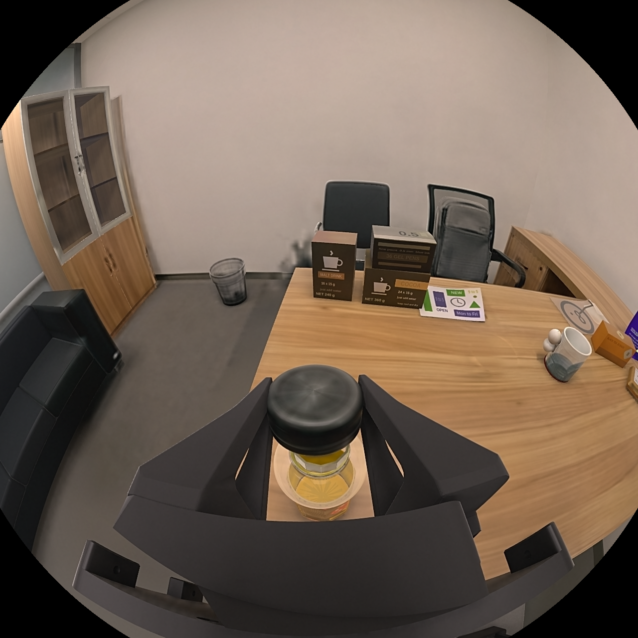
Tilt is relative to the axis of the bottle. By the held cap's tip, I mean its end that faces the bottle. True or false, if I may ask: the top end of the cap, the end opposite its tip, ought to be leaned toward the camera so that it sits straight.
True
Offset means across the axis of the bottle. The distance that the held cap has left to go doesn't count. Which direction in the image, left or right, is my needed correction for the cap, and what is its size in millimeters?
Right, 2.2 mm
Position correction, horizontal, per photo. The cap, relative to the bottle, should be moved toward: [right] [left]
Right
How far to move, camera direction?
5.5 mm away from the camera.
